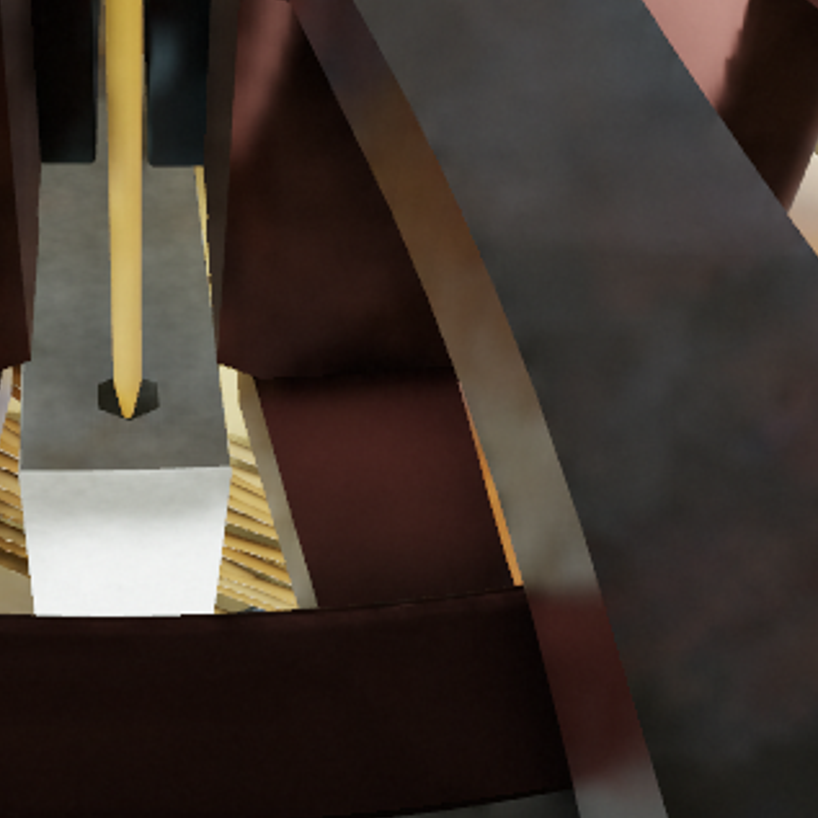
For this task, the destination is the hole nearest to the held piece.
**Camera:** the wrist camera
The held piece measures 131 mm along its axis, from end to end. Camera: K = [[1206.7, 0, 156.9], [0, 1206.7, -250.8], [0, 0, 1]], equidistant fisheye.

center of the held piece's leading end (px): (127, 413)
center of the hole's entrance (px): (128, 396)
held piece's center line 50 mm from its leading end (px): (125, 157)
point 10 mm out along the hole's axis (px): (128, 354)
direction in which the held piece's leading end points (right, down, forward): [-0.01, 0.92, 0.38]
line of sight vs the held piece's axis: 36°
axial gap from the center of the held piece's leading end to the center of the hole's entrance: 2.4 mm
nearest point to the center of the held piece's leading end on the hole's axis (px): (128, 386)
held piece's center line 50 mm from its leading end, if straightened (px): (130, 160)
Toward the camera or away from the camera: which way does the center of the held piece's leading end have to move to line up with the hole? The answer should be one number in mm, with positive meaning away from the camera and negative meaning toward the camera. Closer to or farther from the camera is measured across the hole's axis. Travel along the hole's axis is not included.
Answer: +5.0
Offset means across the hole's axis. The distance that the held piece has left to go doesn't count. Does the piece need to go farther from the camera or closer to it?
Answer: Farther from the camera, by 5.0 mm.
